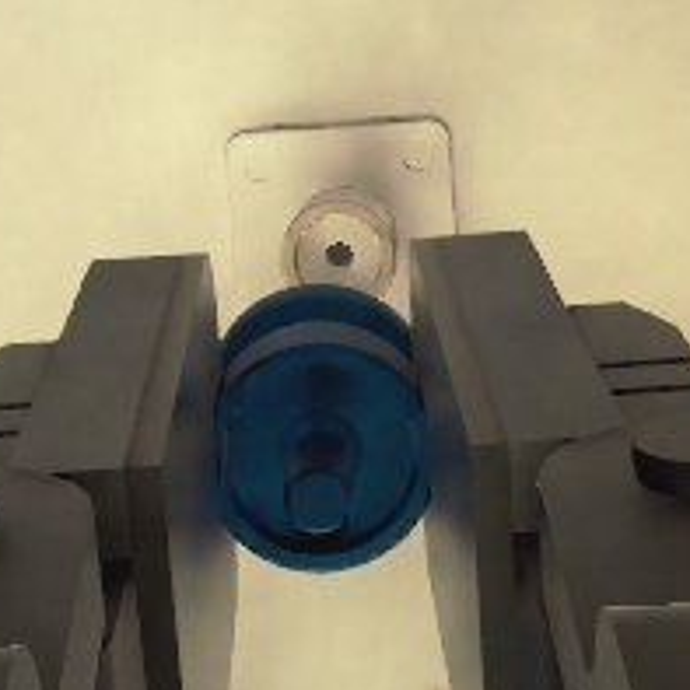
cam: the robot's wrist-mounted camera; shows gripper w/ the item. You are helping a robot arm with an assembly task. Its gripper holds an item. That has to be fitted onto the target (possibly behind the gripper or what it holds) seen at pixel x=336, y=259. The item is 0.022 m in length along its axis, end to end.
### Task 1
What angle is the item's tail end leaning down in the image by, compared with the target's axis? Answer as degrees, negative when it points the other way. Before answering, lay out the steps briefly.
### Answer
Leading end at [321, 387]
20 mm back along its center line: [321, 488]
If it were straight, that would be at [298, 445]
The difference has a component of 43.7 px down in the image
At about 18.5 px/mm, that's 43.7 / 18.5 = 2.4 mm
Its tail end leans asin(2.4 / 20) = 7° that way, so its leading end points up in the image
Answer: 7
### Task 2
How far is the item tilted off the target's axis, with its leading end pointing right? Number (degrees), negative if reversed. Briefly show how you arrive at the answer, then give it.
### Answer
Leading end at [321, 387]
20 mm back along its center line: [321, 488]
If it were straight, that would be at [298, 445]
The difference has a component of 23.0 px right
At about 18.72 px/mm, that's 23.0 / 18.72 = 1.2 mm
Its tail end leans asin(1.2 / 20) = 3° that way, so its leading end points left
Answer: -3
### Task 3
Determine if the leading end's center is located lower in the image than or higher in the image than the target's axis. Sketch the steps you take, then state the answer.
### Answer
Leading end at [321, 387], target at [336, 259]
Gap along the axis ≈ 13.0 mm
Pushed straight on, it lands at [332, 359]
Its miss has a component of 99.5 px down in the image
Scale that way ≈ 14.36 px/mm
Offset = 99.5 / 14.36 = 6.9 mm
Answer: lower
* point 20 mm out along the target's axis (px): [319, 290]
